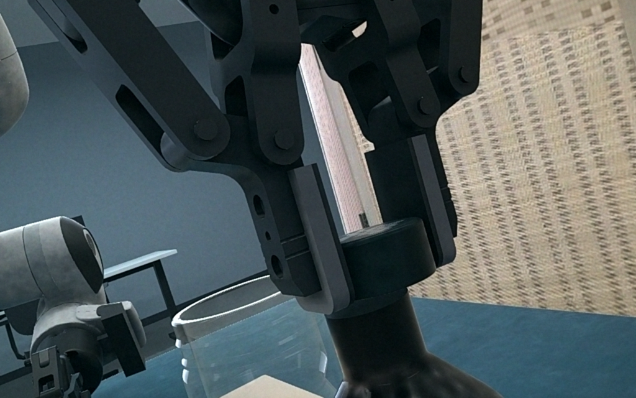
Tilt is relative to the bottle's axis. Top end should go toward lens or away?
toward
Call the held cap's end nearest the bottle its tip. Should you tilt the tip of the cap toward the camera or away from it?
away
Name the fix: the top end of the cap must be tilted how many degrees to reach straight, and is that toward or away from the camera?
2 degrees toward the camera
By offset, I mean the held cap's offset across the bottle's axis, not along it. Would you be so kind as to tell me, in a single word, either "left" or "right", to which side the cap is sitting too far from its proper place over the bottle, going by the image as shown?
right
